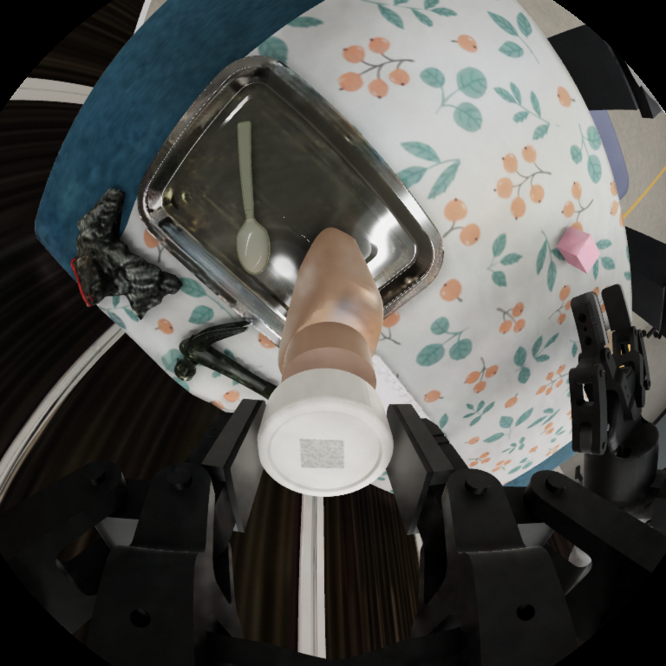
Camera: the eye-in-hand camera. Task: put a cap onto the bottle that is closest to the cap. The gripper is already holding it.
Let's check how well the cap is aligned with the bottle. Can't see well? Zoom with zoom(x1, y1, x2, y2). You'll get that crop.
zoom(210, 280, 420, 490)
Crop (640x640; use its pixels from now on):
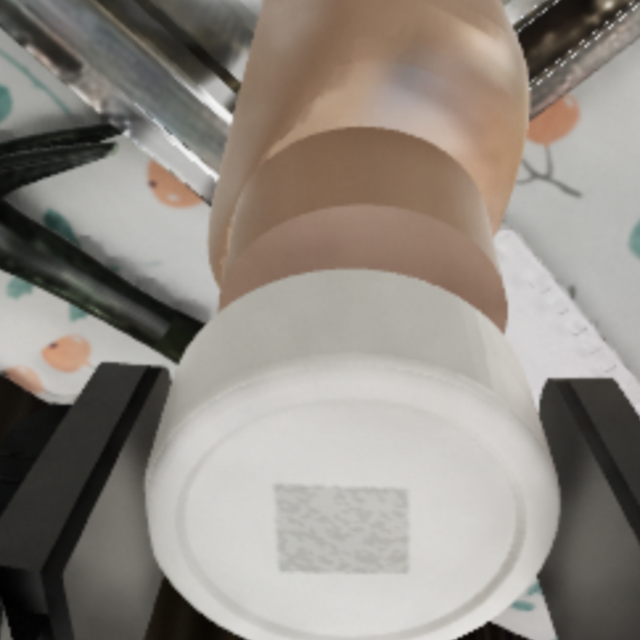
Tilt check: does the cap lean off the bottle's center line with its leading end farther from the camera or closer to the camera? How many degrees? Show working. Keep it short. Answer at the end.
If it were straight, the cap would be seen about 50° from end-on
It's seen about 37° from end-on
Its tail end leans 50 - 37 = 13° closer to the camera, so its leading end points farther from the camera
=> Farther, 13°
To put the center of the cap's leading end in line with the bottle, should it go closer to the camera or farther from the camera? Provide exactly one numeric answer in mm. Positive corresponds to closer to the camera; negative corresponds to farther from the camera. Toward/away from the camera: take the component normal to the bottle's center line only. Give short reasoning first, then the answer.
Leading end at (350, 430), bottle at (363, 325)
Gap along the axis ≈ 15.9 mm
Pushed straight on, it lands at (349, 334)
Its miss has a component of 8.9 px farther from the camera
Scale that way ≈ 5.74 px/mm
Offset = 8.9 / 5.74 = 1.6 mm
=> +1.6
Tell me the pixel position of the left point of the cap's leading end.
(169, 428)
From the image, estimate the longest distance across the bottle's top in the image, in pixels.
290 px
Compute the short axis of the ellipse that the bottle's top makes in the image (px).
213 px
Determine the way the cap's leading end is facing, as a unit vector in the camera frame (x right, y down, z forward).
[-0.03, -0.32, 0.95]
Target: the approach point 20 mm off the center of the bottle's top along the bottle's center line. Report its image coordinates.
(366, 449)
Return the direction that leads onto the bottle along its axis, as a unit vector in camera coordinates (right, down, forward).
[-0.03, -0.52, 0.85]
